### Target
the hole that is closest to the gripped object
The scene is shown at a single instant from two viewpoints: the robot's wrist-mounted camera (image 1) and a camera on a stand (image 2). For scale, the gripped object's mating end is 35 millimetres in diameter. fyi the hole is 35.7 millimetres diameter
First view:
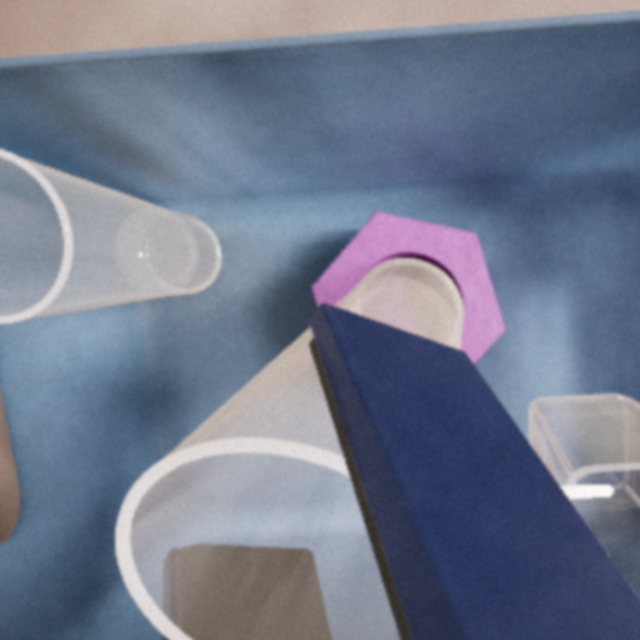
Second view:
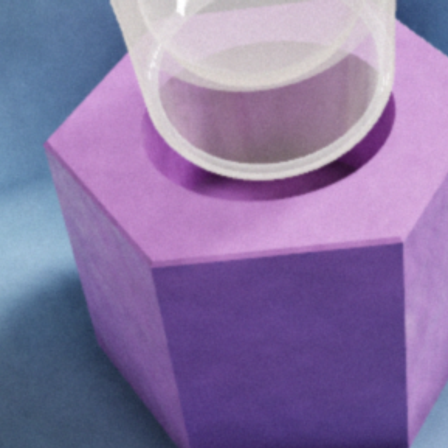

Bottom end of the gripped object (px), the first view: (408, 311)
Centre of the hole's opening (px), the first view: (408, 308)
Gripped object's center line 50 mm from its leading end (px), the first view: (373, 388)
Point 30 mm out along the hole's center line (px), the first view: (398, 315)
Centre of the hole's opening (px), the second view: (266, 116)
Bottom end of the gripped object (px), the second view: (268, 76)
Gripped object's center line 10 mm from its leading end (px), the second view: (260, 28)
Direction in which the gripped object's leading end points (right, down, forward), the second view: [0.14, 0.41, 0.90]
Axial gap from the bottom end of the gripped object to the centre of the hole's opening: 6.8 mm
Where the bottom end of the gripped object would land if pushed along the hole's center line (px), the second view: (272, 116)
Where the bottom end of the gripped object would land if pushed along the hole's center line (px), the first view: (410, 310)
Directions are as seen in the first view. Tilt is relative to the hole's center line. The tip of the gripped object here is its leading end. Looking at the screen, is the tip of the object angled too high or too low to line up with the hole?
Too high
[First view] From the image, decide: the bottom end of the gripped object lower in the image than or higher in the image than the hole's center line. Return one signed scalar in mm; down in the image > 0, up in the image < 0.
+0.4
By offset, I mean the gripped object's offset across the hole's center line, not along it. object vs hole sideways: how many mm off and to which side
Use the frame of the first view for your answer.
0.8 mm, right
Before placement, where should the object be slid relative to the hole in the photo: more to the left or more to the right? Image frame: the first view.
It should be slid more to the left.
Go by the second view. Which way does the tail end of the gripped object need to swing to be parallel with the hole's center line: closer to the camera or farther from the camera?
Farther
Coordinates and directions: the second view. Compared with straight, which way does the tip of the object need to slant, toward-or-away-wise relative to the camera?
Toward the camera
